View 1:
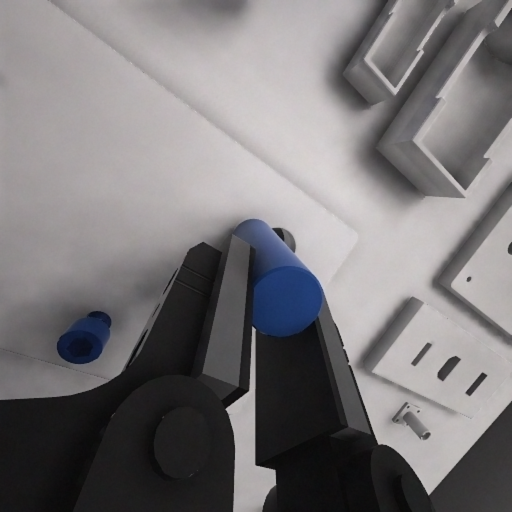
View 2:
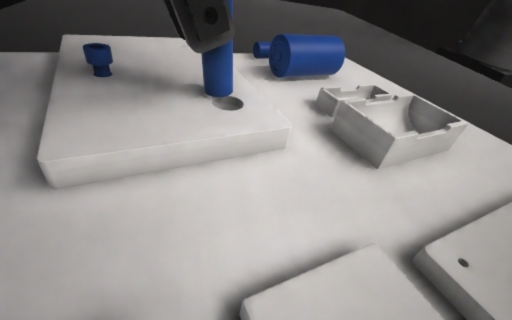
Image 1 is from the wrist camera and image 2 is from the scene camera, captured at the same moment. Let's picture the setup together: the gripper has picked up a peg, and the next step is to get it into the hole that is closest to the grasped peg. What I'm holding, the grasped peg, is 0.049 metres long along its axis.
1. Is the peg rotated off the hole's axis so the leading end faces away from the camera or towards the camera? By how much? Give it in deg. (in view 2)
towards, 0.9°
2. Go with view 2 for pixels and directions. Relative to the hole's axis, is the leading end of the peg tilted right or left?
right
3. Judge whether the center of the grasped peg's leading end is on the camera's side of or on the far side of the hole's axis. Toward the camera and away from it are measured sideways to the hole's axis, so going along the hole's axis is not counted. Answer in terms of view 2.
far side
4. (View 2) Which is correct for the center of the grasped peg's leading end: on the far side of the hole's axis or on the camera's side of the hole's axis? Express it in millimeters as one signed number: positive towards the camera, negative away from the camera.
-9.6
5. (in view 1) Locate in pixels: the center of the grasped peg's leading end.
(252, 239)
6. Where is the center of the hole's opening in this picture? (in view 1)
(275, 248)
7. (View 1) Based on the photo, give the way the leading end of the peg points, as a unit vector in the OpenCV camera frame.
[-0.14, -0.33, 0.93]
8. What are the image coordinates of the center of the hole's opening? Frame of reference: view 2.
(227, 102)
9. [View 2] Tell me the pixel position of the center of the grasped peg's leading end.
(218, 91)
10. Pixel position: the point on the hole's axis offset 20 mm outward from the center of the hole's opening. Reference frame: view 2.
(230, 66)
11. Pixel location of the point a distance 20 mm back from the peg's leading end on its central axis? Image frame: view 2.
(217, 55)
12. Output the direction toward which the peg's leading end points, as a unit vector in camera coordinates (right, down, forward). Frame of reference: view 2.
[-0.05, 0.79, 0.62]
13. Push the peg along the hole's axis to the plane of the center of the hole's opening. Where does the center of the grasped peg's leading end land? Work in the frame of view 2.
(218, 93)
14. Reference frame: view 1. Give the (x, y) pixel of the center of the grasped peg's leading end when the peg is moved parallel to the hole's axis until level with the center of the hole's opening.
(252, 238)
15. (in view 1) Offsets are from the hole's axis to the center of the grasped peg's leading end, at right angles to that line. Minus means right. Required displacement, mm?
-9.9 mm
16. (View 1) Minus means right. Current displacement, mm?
9.9 mm
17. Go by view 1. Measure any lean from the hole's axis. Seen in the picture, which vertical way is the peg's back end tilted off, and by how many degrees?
Down, 2.4°
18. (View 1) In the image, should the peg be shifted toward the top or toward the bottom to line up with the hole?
Toward the bottom
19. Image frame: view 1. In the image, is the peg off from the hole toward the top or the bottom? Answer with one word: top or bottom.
top
